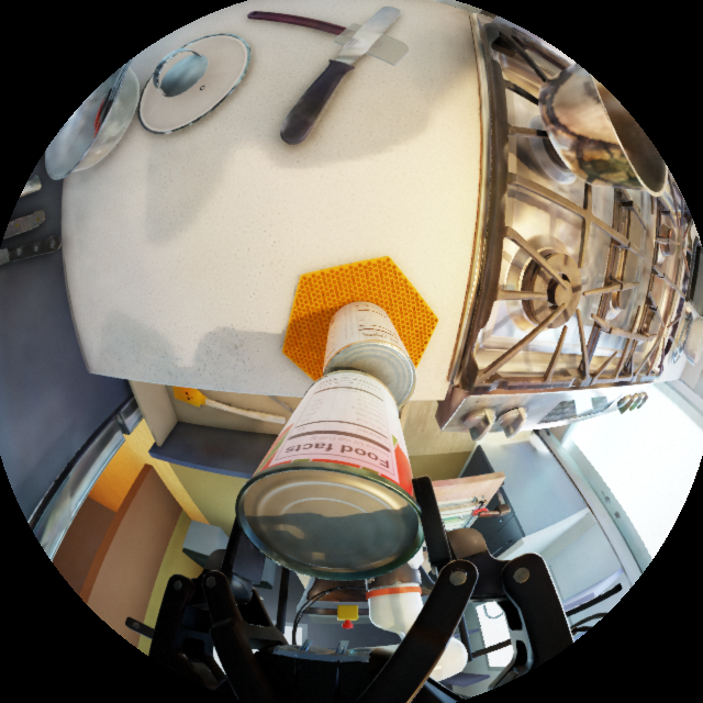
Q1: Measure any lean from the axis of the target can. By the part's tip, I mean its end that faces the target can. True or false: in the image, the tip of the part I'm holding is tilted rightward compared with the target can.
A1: True
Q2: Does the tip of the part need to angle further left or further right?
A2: Further left
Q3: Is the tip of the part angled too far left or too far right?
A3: Too far right
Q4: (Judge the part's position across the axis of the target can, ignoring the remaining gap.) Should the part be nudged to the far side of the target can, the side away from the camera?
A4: No
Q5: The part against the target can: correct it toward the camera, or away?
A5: toward the camera
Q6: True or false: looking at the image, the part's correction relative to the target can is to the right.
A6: True
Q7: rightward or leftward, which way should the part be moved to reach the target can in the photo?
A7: rightward
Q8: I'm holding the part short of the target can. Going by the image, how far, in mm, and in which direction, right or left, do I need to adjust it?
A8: 18.5 mm, right
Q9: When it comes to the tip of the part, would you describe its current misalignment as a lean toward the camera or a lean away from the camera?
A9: Away
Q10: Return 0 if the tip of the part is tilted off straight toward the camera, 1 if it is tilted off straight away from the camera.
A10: 1
